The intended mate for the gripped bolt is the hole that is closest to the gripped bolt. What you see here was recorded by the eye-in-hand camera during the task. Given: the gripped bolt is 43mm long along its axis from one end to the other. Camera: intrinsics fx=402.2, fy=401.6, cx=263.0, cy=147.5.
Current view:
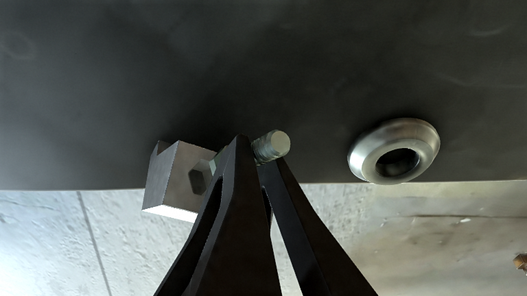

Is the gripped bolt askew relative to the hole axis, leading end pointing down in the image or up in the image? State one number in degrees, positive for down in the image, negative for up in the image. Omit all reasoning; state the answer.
2.2
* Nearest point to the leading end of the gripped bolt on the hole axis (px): [219, 174]
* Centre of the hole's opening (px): [206, 178]
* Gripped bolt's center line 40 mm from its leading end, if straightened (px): [277, 148]
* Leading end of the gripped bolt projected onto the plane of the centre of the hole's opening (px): [214, 172]
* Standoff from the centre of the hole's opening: 13.8 mm
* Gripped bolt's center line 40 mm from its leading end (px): [275, 144]

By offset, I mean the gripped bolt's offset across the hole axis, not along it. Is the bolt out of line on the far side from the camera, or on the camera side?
On the far side from the camera, 3.9 mm.

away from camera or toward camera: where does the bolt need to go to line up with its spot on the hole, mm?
toward camera, 3.9 mm
